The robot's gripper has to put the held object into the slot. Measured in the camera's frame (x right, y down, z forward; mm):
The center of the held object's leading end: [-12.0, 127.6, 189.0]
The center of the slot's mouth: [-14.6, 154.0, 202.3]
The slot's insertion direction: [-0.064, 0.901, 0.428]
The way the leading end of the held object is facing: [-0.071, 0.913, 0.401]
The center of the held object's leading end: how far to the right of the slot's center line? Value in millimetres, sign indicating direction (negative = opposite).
0.7

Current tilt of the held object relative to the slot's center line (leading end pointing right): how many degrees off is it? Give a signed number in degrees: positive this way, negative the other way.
0

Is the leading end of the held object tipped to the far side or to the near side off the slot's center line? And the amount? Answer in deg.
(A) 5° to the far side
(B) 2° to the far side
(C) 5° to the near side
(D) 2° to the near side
D

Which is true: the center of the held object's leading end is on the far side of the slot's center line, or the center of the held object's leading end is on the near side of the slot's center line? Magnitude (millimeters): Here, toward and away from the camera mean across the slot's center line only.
near side, 0.7 mm
